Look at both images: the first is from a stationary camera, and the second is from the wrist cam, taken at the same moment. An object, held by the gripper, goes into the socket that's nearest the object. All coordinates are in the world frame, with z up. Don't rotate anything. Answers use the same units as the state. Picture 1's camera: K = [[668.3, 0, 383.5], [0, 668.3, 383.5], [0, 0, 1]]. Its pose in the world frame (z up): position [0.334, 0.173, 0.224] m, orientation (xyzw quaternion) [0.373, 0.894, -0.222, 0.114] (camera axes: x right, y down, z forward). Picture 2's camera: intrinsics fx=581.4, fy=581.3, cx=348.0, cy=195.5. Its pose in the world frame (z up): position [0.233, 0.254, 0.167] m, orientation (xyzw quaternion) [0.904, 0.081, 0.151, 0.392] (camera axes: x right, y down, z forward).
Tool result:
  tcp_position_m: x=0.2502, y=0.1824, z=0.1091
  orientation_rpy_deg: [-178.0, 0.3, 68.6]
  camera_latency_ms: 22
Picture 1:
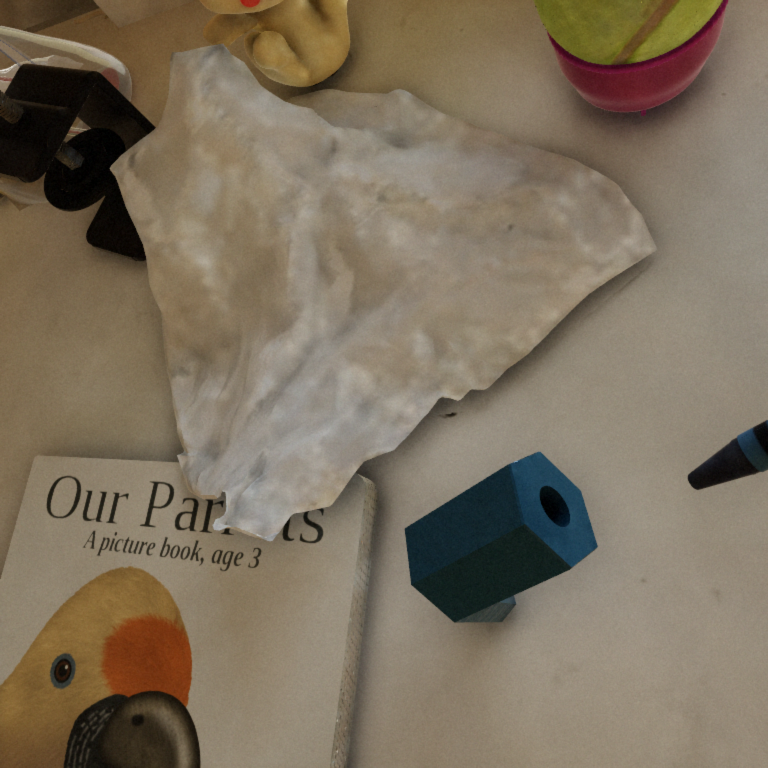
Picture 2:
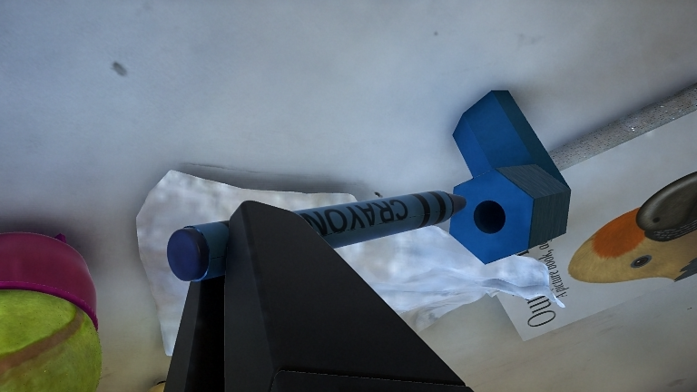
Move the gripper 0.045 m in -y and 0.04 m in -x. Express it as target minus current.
x=-0.0400, y=-0.0450, z=0.0000

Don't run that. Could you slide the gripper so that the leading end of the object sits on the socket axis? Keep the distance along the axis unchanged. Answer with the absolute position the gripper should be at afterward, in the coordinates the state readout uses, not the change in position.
x=0.2481, y=0.1745, z=0.1113
